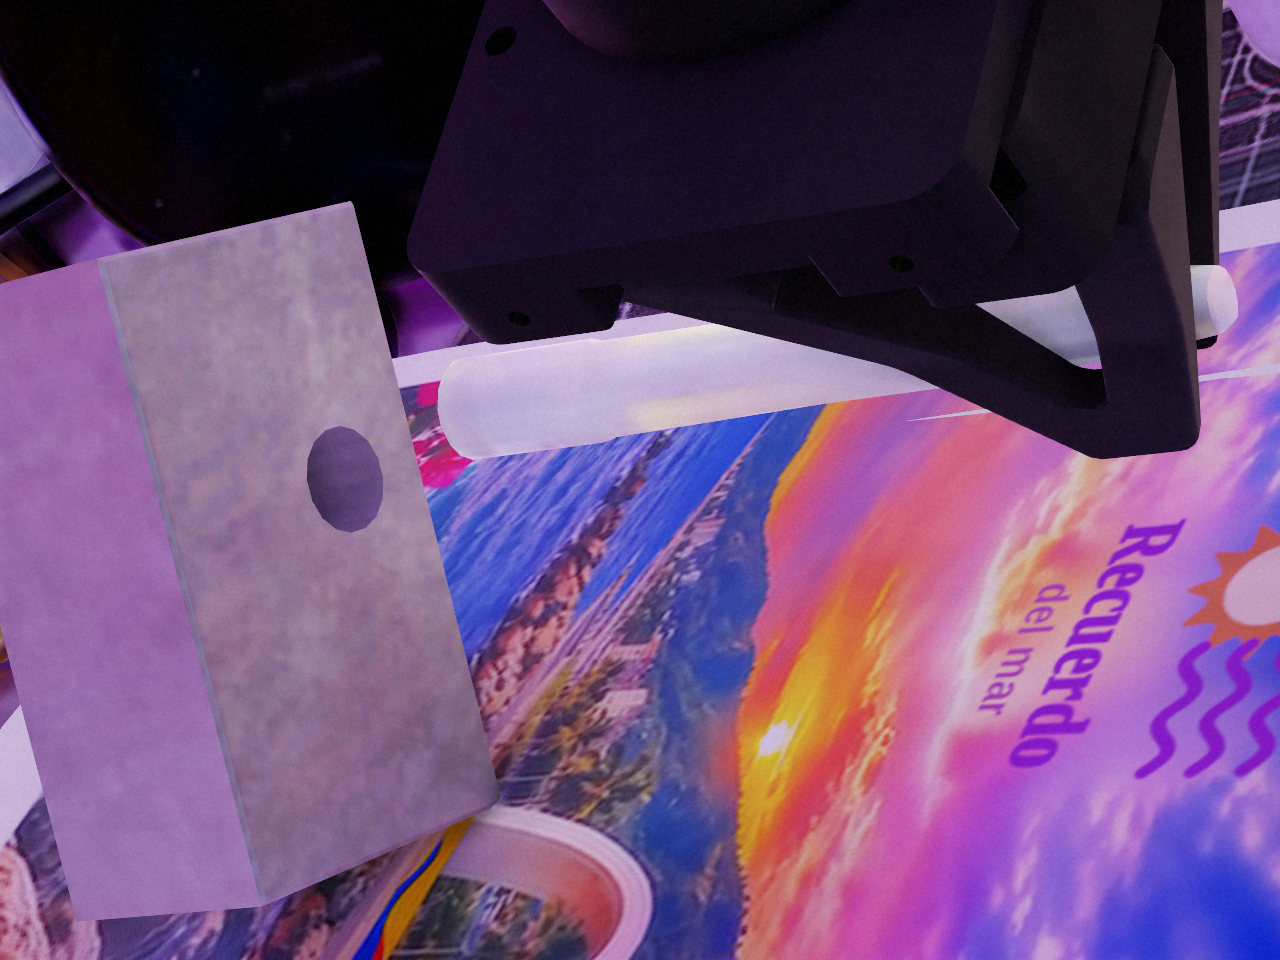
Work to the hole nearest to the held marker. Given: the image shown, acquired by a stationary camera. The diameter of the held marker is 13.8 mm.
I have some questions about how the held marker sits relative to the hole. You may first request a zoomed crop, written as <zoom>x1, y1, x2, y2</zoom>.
<zoom>200, 60, 870, 730</zoom>
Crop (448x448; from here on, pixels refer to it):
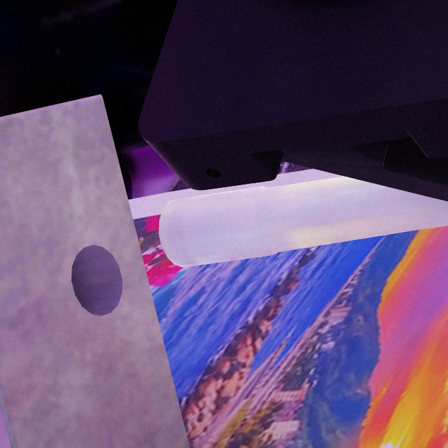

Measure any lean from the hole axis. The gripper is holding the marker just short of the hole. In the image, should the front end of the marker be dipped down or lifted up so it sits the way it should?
down

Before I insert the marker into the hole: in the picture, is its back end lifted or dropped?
Dropped

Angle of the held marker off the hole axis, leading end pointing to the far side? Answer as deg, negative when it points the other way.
-7.1

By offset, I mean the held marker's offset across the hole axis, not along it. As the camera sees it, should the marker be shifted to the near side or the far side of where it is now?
the near side
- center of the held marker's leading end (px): (174, 234)
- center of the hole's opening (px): (97, 280)
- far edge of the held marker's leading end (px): (194, 230)
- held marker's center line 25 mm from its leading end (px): (276, 218)
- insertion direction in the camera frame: [-0.75, 0.13, 0.65]
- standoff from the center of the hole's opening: 22.4 mm
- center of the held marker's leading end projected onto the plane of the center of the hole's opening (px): (97, 249)
